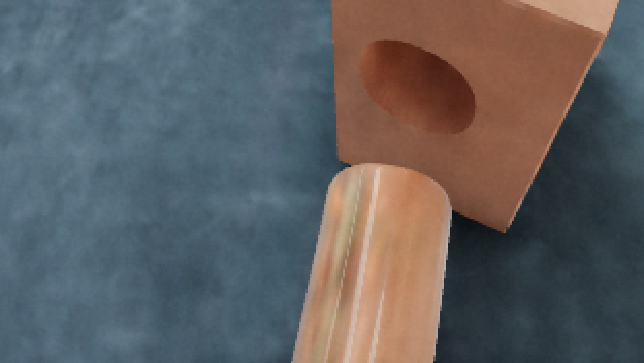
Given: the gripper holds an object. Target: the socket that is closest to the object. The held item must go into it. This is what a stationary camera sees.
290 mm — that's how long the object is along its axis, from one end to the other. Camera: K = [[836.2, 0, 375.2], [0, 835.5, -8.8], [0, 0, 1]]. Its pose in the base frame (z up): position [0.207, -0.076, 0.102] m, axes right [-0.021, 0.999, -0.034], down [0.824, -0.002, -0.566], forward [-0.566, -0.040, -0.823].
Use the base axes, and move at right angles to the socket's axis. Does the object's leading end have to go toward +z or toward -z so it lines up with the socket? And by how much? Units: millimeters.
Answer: +z, 4 mm

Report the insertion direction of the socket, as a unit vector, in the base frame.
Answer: [-0.92, 0.39, 0.00]

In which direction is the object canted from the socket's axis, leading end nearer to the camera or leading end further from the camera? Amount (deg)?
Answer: further, 6°

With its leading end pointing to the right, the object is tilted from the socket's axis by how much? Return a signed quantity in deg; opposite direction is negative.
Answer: -14

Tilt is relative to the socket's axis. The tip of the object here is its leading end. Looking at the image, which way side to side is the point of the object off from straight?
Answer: Left

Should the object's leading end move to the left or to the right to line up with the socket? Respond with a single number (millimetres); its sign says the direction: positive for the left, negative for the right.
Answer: 4

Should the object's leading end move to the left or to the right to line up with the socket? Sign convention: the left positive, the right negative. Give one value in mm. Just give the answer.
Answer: 4

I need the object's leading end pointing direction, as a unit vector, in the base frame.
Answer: [-0.99, 0.15, -0.06]

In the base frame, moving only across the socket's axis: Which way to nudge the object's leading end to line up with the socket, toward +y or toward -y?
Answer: -y

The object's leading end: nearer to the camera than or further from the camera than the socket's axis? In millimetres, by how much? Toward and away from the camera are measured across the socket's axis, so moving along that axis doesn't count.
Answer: further, 3 mm

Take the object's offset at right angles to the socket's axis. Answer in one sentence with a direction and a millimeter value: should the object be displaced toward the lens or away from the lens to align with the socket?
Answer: It should be displaced 3 mm toward the lens.

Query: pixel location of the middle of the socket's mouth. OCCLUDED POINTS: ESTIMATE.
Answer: (416, 90)

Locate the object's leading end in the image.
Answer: (390, 197)

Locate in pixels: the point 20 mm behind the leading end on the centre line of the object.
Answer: (370, 316)

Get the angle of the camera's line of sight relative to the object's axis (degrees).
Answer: 66°

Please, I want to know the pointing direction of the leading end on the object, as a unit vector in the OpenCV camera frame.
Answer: [0.17, -0.78, 0.60]

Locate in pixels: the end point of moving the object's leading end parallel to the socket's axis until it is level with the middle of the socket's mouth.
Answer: (432, 106)
